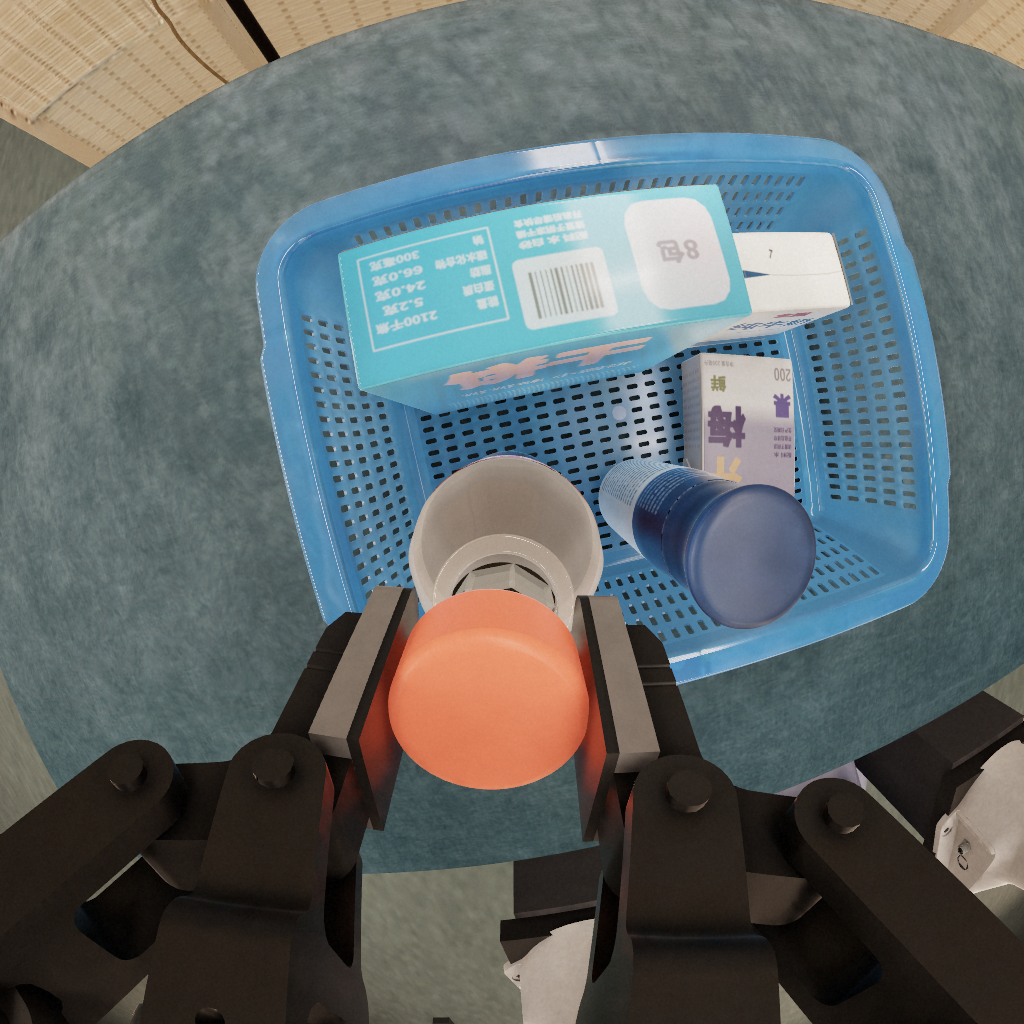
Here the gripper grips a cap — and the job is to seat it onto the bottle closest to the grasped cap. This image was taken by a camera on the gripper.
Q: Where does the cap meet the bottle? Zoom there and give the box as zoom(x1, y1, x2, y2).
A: zoom(370, 560, 610, 800)
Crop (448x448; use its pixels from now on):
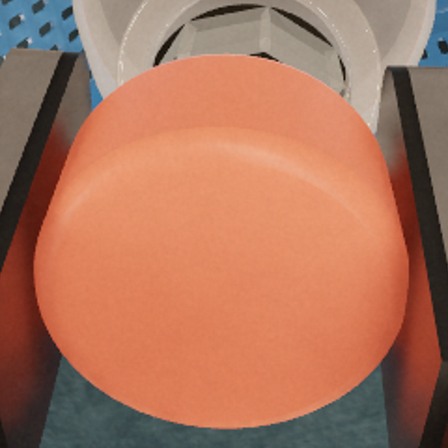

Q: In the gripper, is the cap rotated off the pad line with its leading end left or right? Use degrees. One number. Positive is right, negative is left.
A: -1.3
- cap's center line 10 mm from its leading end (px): (222, 257)
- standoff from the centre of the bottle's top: 11.3 mm
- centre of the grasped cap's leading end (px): (226, 194)
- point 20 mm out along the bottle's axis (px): (241, 239)
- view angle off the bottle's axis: 22.4°
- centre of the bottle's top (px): (245, 148)

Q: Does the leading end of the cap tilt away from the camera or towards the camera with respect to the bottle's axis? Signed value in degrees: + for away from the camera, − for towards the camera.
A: -6.2

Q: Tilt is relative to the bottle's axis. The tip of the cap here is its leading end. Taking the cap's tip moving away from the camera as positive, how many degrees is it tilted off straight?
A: -6.2°
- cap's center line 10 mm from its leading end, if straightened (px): (221, 246)
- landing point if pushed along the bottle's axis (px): (230, 148)

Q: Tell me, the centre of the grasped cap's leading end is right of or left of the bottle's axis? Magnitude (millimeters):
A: 1.5 mm left

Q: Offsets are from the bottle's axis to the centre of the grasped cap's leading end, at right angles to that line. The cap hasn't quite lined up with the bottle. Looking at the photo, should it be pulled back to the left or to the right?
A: It should be pulled back to the right.
